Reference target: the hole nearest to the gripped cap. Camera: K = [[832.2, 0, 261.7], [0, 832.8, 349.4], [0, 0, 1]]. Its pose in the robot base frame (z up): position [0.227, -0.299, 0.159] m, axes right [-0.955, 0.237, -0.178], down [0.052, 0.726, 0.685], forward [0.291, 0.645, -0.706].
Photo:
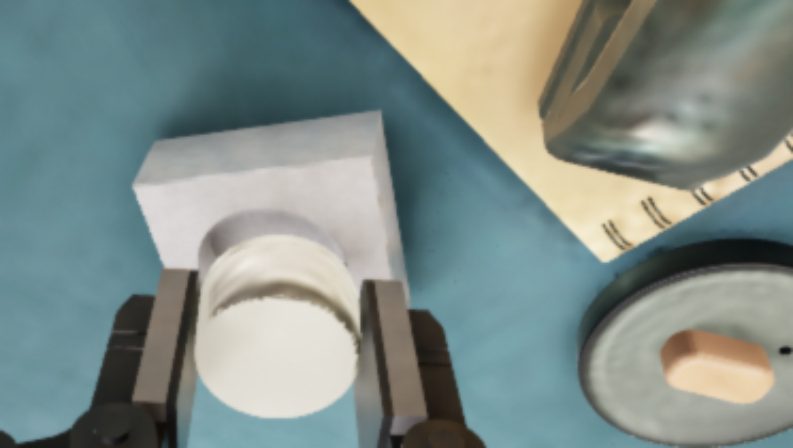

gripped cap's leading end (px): (278, 298)
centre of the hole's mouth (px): (271, 272)
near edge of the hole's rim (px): (287, 211)
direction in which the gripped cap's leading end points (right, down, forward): [0.02, -0.65, 0.76]
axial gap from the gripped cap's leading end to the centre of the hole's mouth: 18 mm
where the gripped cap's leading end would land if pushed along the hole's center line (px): (292, 245)
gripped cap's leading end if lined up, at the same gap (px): (257, 326)
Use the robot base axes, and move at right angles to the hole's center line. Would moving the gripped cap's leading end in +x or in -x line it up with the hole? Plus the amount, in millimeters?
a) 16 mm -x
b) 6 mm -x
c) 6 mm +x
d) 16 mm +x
c
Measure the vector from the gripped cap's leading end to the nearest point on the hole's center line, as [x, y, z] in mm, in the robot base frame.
[6.1, 6.8, 0.0]
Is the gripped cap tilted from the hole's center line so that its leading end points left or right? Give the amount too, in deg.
left, 8 degrees
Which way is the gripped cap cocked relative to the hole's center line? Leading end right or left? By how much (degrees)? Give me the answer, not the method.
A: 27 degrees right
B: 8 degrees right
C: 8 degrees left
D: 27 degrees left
C
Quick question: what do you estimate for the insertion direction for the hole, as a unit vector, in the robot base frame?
[0.00, 0.00, -1.00]
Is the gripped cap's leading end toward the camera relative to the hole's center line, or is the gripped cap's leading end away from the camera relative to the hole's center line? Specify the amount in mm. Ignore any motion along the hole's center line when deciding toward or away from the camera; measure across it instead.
toward, 9 mm
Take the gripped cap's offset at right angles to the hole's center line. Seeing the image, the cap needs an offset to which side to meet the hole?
The left
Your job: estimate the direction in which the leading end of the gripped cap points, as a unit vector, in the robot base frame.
[0.17, 0.03, -0.99]
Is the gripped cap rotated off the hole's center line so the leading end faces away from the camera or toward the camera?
away
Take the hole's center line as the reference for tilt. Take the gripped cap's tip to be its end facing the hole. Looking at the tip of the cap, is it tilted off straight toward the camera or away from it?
Away
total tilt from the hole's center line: 10 degrees
